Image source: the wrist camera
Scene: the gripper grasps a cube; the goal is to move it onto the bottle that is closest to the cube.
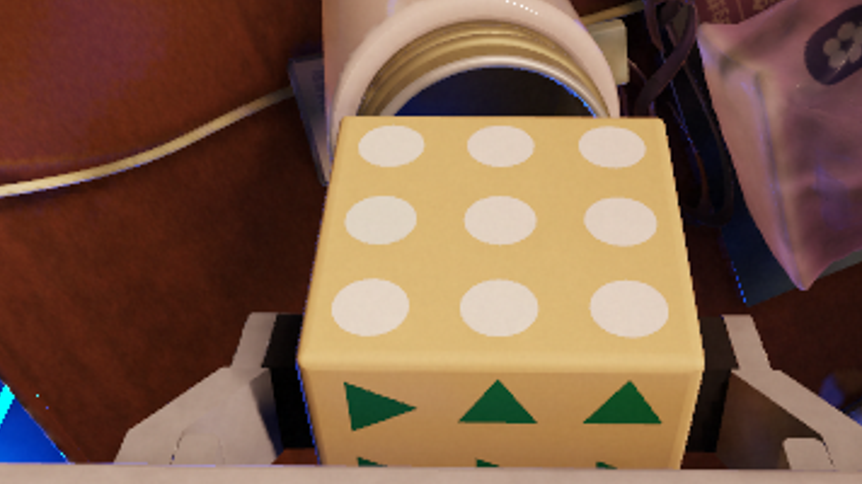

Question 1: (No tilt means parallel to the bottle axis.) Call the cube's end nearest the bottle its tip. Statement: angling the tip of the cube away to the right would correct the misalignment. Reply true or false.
false
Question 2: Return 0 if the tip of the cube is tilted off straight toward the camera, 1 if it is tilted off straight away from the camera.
0
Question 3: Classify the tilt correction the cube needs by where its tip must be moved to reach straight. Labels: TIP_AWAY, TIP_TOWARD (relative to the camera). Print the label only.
TIP_AWAY
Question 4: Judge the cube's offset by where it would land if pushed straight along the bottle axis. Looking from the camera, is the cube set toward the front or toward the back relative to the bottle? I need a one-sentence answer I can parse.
It is set toward the back.
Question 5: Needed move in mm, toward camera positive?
4.3 mm
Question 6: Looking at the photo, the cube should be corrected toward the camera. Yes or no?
Yes
